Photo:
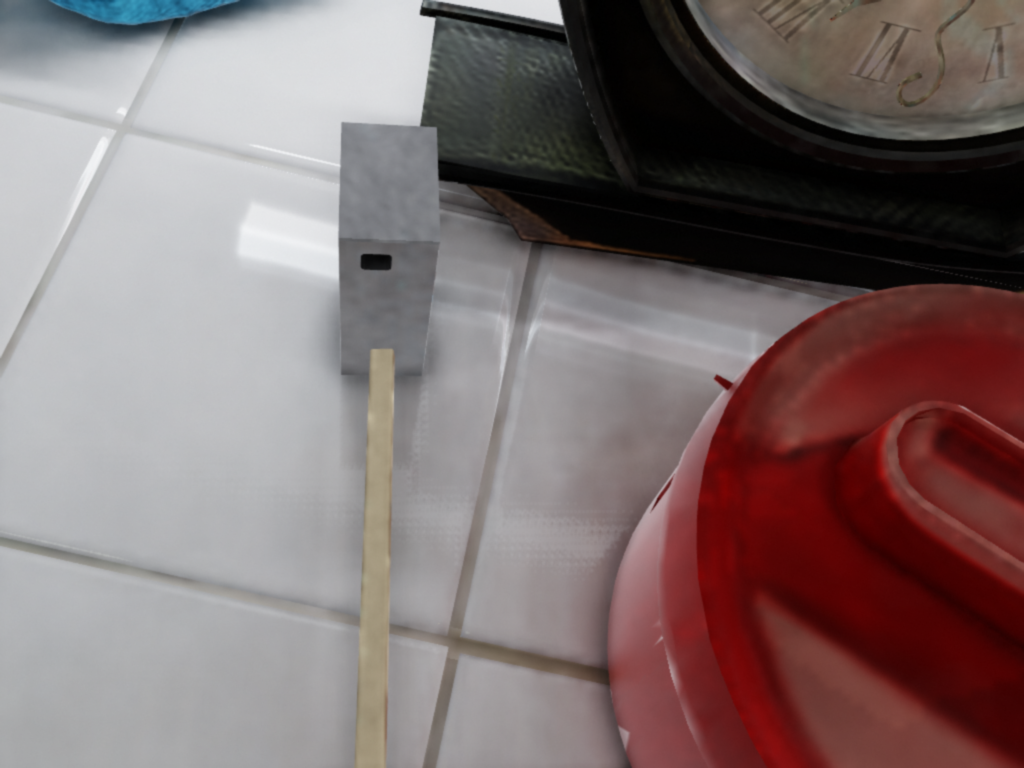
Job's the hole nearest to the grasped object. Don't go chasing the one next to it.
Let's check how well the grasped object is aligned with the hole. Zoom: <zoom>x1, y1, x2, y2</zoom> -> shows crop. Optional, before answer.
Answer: <zoom>210, 230, 500, 520</zoom>
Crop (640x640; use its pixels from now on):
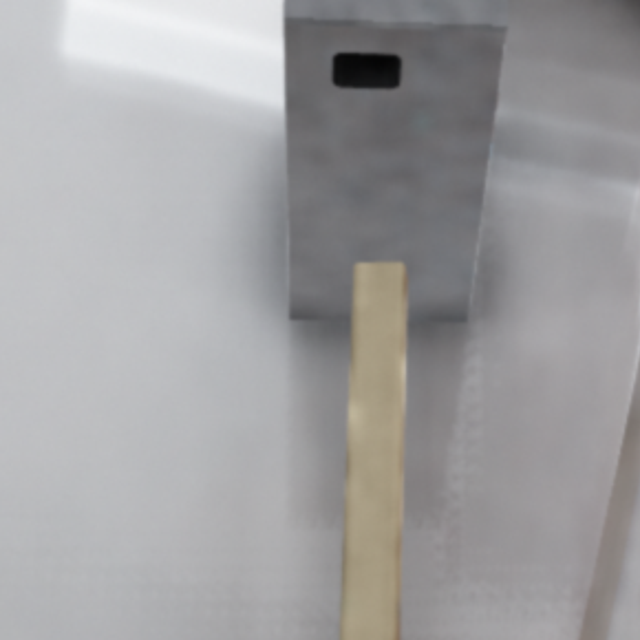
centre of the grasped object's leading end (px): (380, 273)
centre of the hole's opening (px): (366, 71)
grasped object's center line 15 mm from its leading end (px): (376, 429)
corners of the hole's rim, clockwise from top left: (332, 52), (402, 54), (400, 89), (332, 87)
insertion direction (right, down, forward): [-0.06, -0.88, 0.46]
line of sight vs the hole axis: 55°
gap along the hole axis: 1.79 cm
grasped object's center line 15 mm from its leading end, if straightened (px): (380, 431)
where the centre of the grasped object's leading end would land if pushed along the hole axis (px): (381, 99)

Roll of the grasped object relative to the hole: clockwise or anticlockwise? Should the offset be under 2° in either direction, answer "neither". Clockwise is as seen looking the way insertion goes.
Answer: anticlockwise

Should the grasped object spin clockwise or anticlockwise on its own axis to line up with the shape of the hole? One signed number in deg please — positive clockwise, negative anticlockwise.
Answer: 7

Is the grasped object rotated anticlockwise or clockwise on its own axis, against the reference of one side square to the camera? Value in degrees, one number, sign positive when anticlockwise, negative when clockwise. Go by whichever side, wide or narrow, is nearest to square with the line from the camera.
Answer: 6

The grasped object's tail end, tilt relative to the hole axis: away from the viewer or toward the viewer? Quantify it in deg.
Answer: 2° toward

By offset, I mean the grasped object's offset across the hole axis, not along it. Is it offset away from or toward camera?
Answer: Away
